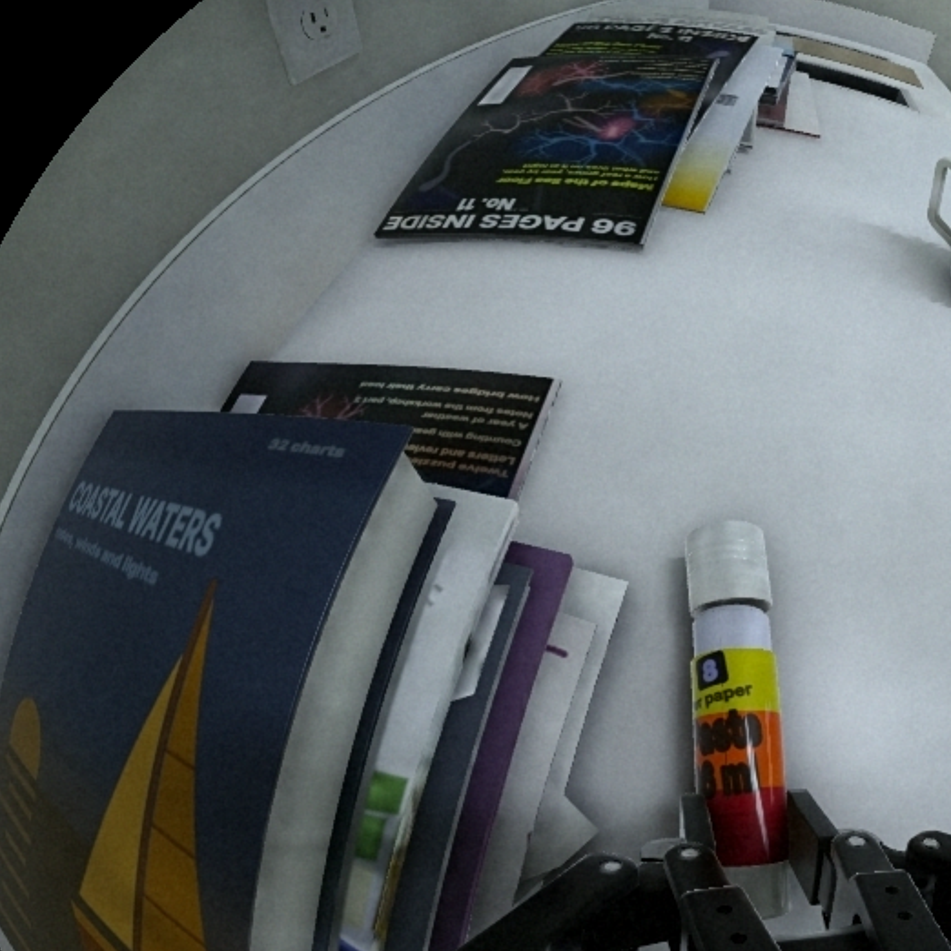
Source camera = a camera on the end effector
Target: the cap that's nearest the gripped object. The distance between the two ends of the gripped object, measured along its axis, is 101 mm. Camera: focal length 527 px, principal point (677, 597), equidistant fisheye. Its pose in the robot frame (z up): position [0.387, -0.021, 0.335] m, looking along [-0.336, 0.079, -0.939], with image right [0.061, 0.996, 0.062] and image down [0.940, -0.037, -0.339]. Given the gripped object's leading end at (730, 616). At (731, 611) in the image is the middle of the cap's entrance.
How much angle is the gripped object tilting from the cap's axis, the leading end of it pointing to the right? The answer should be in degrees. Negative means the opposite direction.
1
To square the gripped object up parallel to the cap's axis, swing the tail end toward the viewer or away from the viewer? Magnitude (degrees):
Away, 3°
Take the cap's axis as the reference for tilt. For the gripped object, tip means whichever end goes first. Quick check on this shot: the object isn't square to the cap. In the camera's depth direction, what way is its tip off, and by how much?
Away from the camera, 3°
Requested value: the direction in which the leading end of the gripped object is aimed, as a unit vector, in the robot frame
[-1.00, 0.03, -0.05]
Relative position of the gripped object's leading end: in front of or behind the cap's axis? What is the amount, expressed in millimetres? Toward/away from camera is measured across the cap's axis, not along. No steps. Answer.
Behind, 1.5 mm
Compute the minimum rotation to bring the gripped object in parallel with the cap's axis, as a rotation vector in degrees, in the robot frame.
[0, 3, 2]
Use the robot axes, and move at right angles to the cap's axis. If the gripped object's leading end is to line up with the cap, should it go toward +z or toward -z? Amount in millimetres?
+z, 1.6 mm
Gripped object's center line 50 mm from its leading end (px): (739, 759)
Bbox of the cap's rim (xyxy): [693, 598, 769, 623]
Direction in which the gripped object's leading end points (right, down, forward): [-0.03, -0.92, 0.39]
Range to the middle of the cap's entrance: 18.5 cm
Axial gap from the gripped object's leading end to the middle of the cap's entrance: 1.3 mm
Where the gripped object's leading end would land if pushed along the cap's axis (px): (730, 613)
